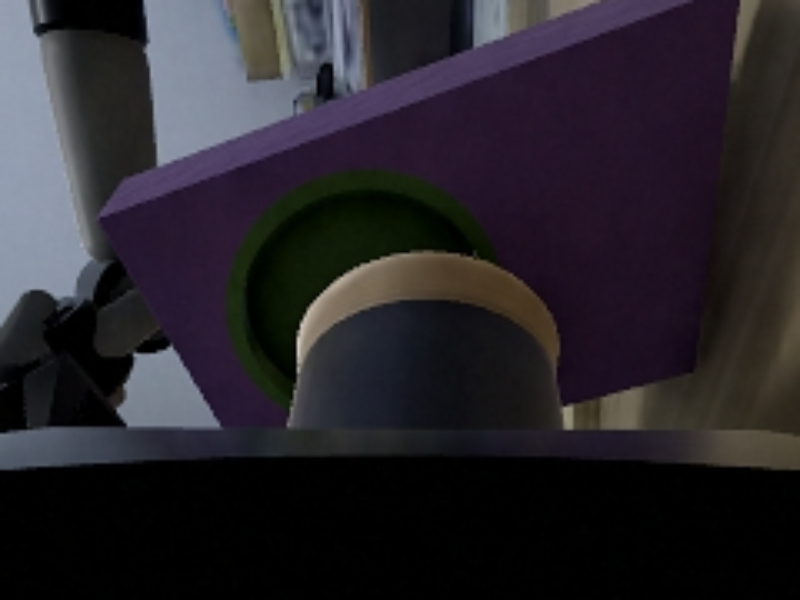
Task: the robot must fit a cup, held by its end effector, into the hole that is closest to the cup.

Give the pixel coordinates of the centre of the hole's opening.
(366, 322)
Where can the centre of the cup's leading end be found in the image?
(425, 356)
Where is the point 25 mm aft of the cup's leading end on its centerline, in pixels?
(423, 418)
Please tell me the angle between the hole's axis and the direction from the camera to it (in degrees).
28.9°
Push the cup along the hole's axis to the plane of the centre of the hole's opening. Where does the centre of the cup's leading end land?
(418, 330)
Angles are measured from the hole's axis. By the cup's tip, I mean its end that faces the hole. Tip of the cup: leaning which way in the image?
Right
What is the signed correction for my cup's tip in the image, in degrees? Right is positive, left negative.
-11.1°
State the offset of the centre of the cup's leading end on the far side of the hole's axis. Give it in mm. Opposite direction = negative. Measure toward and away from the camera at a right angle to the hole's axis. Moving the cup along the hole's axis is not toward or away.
+7.4
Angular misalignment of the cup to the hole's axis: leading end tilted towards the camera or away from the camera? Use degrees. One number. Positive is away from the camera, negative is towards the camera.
-13.4
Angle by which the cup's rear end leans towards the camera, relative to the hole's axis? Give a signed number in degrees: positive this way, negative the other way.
-13.4
